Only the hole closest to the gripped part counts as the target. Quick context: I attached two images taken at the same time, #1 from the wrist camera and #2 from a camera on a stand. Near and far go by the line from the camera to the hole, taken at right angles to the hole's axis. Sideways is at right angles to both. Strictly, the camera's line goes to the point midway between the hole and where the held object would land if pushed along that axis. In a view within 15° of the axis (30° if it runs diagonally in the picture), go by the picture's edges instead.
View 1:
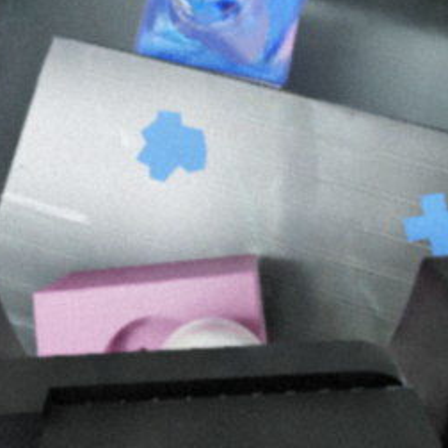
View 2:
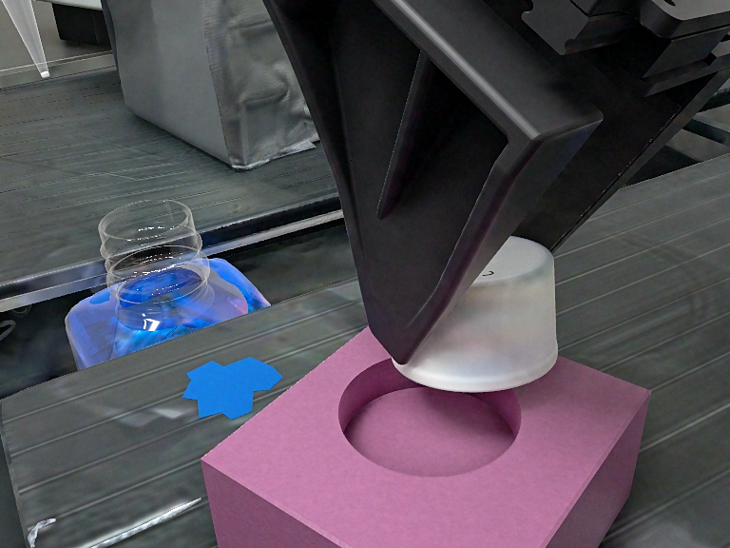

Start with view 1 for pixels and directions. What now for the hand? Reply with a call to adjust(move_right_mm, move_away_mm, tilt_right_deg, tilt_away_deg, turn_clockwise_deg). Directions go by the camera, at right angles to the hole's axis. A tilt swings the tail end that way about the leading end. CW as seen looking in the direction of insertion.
adjust(-17.1, 8.0, -3, 12, 0)
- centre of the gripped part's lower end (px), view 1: (212, 384)
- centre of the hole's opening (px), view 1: (159, 380)
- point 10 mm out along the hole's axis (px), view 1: (152, 394)
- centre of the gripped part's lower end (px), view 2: (473, 353)
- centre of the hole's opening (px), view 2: (428, 408)
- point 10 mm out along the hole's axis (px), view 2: (429, 375)
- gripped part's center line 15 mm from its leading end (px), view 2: (471, 297)
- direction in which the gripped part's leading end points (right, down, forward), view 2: [0.08, 0.94, 0.34]
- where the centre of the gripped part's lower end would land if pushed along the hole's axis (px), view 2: (472, 368)
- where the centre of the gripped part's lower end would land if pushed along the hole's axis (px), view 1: (214, 378)

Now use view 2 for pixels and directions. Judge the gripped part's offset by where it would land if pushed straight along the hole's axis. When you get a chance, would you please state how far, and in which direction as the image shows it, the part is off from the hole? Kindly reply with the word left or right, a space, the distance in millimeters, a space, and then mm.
right 10.2 mm

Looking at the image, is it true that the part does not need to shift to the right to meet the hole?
Yes
